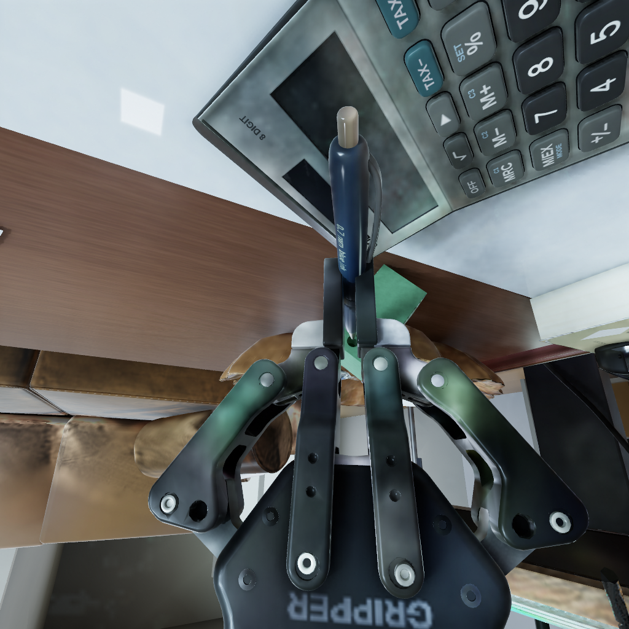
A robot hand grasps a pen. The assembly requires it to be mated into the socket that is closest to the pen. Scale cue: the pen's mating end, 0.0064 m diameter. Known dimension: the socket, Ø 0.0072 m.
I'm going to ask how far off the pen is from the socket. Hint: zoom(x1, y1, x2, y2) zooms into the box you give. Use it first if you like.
zoom(310, 290, 410, 390)
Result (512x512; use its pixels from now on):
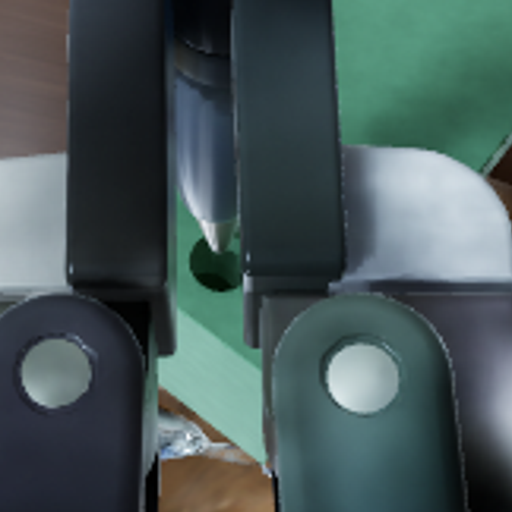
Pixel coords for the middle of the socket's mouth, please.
(220, 262)
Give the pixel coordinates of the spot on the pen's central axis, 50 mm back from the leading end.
(220, 54)
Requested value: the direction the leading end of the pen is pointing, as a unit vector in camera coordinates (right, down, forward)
[0.10, 0.41, 0.90]
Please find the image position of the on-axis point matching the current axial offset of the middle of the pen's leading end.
(220, 259)
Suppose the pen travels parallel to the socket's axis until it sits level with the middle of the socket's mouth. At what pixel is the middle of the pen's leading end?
(219, 249)
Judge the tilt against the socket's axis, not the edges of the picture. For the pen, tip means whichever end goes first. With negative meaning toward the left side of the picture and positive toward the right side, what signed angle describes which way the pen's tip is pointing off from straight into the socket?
+6°
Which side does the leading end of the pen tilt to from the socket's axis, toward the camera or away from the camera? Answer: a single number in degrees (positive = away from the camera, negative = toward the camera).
-1
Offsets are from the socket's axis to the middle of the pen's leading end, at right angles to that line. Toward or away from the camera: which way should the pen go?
Toward the camera
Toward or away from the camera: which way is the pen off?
Away from the camera
